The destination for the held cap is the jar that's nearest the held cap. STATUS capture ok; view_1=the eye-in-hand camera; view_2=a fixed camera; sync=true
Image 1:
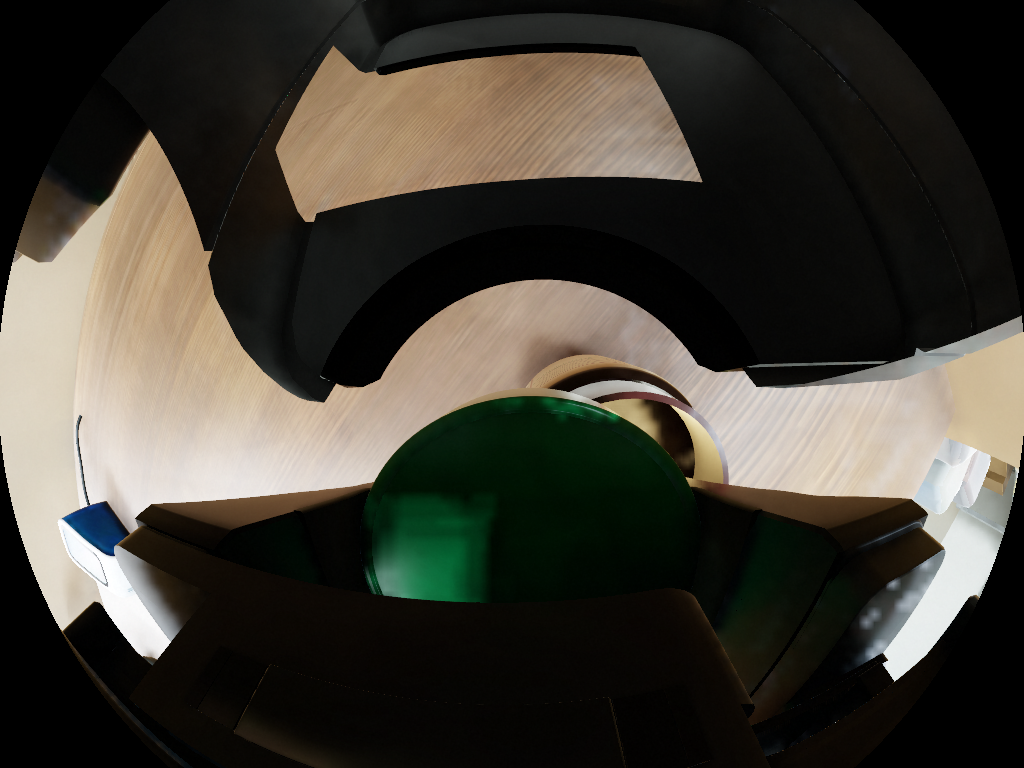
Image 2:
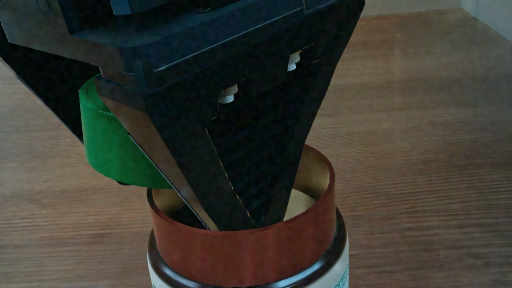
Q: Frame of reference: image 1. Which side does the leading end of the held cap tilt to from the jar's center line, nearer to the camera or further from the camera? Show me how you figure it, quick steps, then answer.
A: Leading end at [530, 531]
20 mm back along its center line: [529, 576]
If it were straight, that would be at [528, 586]
The difference has a component of 8.7 px nearer to the camera
At about 4.05 px/mm, that's 8.7 / 4.05 = 2.1 mm
Its back end leans asin(2.1 / 20) = 6° that way, so its leading end points further from the camera
So: further
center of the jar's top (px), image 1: [624, 507]
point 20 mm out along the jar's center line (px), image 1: [645, 552]
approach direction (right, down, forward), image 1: [0.07, -0.15, 0.99]
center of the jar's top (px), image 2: [240, 177]
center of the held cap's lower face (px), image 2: [188, 142]
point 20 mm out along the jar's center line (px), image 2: [234, 120]
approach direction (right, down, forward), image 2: [0.08, 0.88, 0.46]
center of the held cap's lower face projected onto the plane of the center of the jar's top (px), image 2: [191, 157]
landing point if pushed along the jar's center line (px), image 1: [531, 518]
